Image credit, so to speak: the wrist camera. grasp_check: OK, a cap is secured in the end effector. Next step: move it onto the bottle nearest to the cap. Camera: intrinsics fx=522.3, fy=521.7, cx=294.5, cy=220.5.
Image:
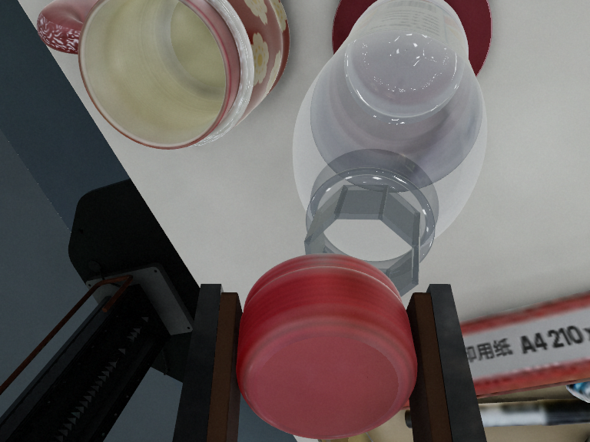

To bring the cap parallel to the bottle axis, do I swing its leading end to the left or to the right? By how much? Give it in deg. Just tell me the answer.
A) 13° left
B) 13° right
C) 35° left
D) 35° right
B
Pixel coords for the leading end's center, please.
[322, 317]
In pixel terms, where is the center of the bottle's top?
[360, 263]
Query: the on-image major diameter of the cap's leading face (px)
159
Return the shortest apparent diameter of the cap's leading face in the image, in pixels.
122
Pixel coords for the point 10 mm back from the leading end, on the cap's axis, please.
[324, 353]
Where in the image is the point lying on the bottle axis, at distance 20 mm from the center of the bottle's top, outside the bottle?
[347, 321]
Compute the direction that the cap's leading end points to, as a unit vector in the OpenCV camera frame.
[0.01, -0.51, 0.86]
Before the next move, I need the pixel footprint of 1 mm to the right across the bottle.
4.5
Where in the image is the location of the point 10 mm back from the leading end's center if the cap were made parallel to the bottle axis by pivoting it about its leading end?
[312, 352]
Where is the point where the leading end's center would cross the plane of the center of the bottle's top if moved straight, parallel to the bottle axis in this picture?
[337, 267]
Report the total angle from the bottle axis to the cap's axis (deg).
13
